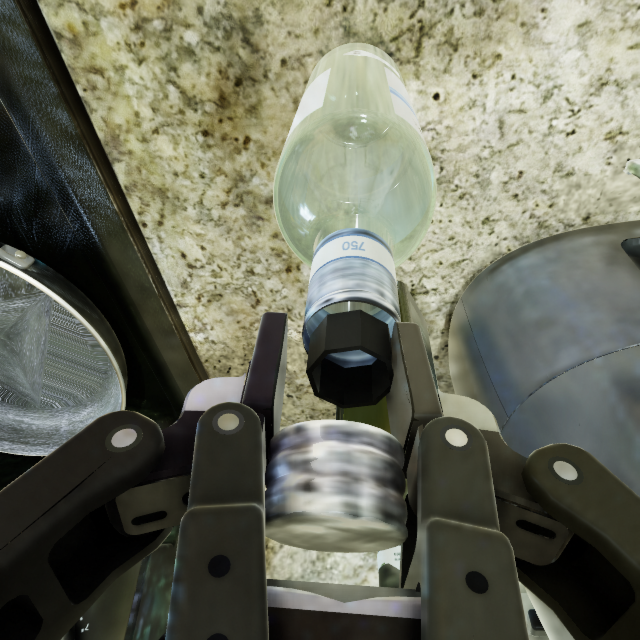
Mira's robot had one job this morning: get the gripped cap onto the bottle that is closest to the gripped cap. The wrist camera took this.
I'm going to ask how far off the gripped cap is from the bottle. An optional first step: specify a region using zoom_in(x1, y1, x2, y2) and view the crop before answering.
zoom_in(170, 240, 490, 560)
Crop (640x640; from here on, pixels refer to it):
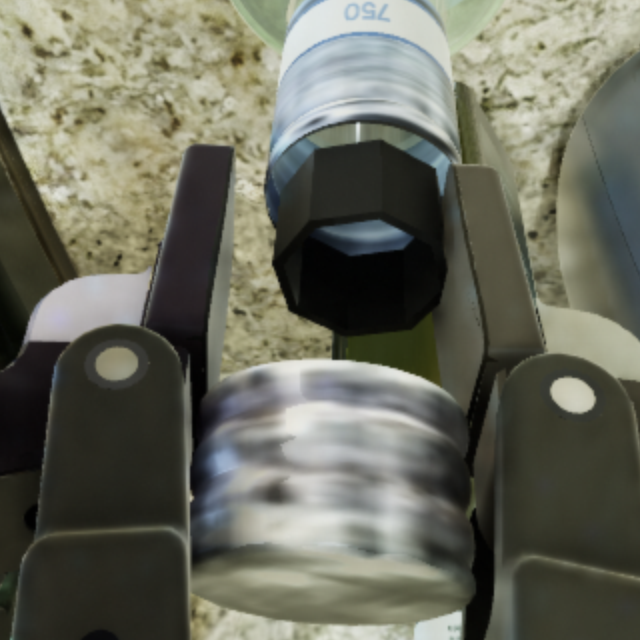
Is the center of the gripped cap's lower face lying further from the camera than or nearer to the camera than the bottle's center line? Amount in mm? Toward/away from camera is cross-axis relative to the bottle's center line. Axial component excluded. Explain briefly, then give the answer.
Leading end at (332,417), bottle at (362,277)
Gap along the axis ≈ 24.5 mm
Pushed straight on, it lands at (338,260)
Its miss has a component of 16.5 px nearer to the camera
Scale that way ≈ 5.36 px/mm
Offset = 16.5 / 5.36 = 3.1 mm
=> nearer, 3.1 mm
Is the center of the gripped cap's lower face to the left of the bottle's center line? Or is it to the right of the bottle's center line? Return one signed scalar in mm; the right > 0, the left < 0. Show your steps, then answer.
Leading end at (332,417), bottle at (362,277)
Gap along the axis ≈ 24.5 mm
Pushed straight on, it lands at (338,260)
Its miss has a component of 24.7 px to the left
Scale that way ≈ 7.58 px/mm
Offset = 24.7 / 7.58 = 3.3 mm
=> -3.3
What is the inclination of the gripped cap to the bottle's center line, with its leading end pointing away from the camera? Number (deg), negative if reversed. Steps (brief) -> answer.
If it were straight, the gripped cap would be seen about 54° from end-on
It's seen about 67° from end-on
Its rear end leans 67 - 54 = 13° further from the camera, so its leading end points nearer to the camera
=> -13
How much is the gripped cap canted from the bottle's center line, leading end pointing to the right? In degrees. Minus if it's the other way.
0
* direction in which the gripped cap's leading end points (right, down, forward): [0.06, -0.79, 0.62]
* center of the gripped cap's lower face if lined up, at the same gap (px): (360,435)
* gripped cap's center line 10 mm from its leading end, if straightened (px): (328,499)
